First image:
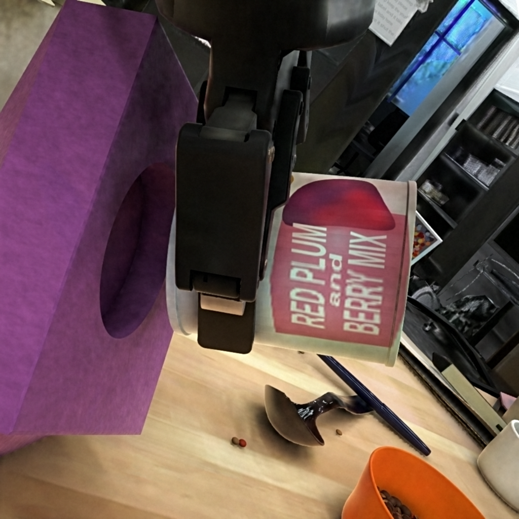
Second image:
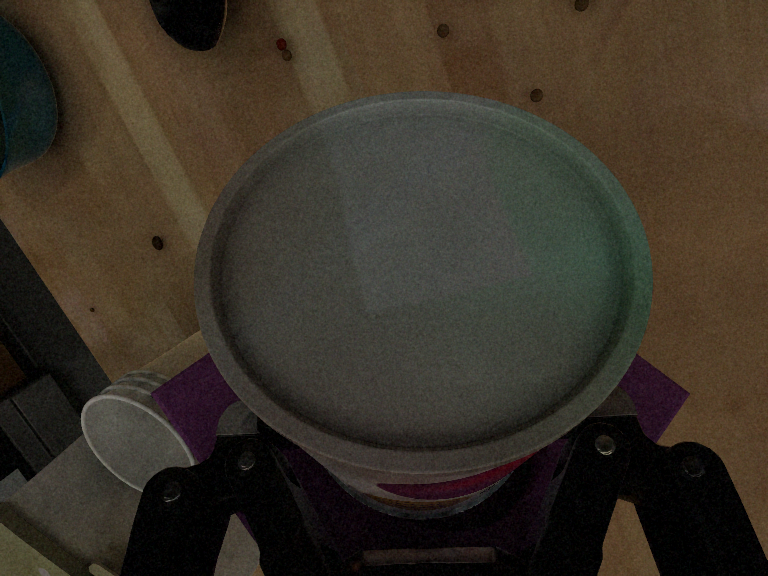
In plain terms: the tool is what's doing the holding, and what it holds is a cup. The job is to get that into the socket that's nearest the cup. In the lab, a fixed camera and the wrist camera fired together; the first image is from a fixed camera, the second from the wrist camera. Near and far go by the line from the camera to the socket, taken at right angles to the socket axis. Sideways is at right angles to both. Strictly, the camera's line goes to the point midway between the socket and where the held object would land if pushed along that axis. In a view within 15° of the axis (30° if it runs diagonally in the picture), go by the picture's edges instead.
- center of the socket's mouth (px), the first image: [143, 251]
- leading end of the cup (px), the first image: [191, 247]
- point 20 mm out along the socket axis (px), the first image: [187, 262]
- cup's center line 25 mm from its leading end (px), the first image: [247, 254]
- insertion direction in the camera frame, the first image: [-0.95, -0.24, 0.20]
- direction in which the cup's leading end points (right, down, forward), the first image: [-0.98, -0.12, 0.15]
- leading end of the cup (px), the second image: [417, 396]
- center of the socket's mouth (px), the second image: [444, 415]
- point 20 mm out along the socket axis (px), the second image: [454, 395]
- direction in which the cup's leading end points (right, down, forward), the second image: [0.06, 0.50, 0.86]
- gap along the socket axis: 17 mm
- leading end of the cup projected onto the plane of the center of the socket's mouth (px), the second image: [412, 413]
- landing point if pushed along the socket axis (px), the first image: [155, 238]
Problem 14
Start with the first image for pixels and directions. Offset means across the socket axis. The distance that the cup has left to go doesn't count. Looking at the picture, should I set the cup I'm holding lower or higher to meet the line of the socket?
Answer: lower
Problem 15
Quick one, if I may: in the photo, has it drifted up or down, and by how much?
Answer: Up, 7 mm
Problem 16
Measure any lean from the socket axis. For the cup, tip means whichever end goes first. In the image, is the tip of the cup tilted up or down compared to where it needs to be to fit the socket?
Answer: down
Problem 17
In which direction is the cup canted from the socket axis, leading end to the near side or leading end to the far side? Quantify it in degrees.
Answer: 2.6° to the near side
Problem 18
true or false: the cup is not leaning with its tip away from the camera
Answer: true
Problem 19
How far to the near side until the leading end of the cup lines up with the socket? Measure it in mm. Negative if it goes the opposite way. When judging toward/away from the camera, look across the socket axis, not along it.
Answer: +10
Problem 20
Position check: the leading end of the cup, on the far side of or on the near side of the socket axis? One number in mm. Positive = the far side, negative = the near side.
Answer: +10
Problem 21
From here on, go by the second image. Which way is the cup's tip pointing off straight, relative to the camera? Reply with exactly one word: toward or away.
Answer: away
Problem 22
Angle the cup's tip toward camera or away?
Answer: toward
